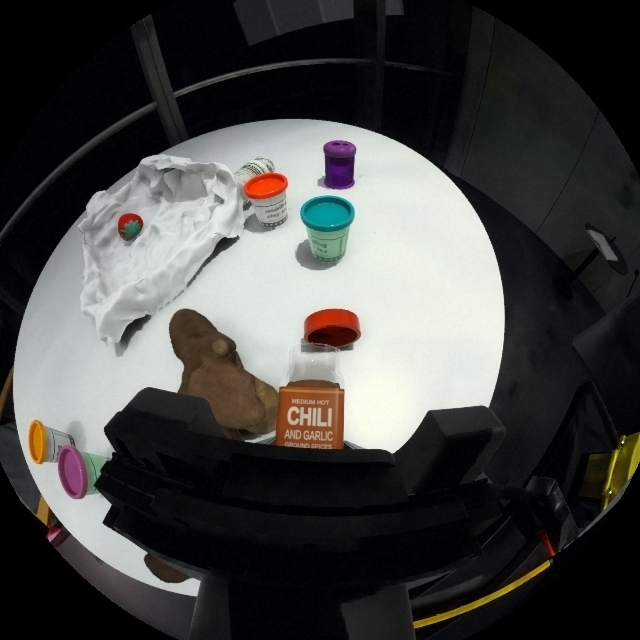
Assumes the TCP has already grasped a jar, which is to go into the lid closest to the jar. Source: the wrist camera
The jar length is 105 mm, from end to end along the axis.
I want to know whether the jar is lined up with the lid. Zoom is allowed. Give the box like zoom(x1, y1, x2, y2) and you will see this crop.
zoom(230, 280, 430, 480)
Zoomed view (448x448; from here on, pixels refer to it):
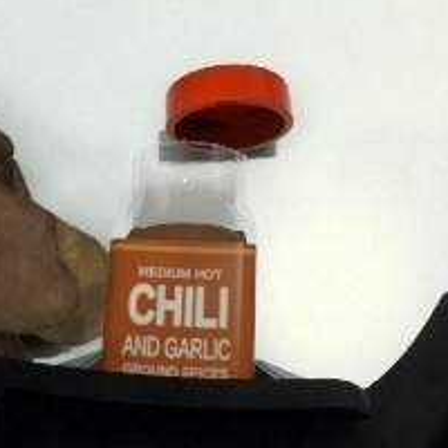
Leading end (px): (190, 161)
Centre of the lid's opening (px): (229, 128)
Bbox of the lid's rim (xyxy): [173, 104, 285, 149]
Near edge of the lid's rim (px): (230, 104)
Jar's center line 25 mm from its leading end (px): (186, 235)
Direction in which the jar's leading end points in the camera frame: [0.04, -0.89, 0.46]
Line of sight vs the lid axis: 67 deg
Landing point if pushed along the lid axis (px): (189, 129)

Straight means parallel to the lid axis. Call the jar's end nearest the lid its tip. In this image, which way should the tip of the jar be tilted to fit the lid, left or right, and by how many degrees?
Left, 5 degrees

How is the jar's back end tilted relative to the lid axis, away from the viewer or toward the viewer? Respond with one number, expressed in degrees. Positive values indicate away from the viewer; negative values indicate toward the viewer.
0
